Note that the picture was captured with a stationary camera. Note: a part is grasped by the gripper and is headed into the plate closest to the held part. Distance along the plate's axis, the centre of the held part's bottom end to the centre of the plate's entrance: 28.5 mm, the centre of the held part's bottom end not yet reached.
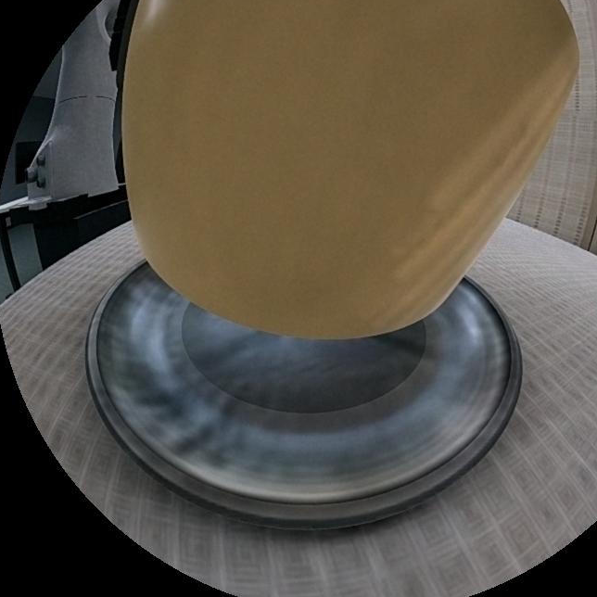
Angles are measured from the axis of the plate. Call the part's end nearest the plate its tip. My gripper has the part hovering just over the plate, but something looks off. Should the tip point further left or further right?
Further right.
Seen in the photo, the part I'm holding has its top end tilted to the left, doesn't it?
No
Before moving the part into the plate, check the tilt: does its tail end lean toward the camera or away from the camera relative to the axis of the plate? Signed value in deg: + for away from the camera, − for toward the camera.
-19
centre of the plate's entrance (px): x=305, y=279
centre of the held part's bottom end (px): x=307, y=191
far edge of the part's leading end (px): x=318, y=149
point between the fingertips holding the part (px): x=182, y=61
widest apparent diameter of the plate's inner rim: 414 px
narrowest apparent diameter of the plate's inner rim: 270 px
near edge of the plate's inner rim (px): x=313, y=504
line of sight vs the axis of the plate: 64 deg
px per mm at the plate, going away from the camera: 1.3
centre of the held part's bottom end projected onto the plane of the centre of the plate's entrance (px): x=302, y=277
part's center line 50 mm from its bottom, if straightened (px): x=328, y=37
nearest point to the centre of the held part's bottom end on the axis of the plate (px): x=311, y=191
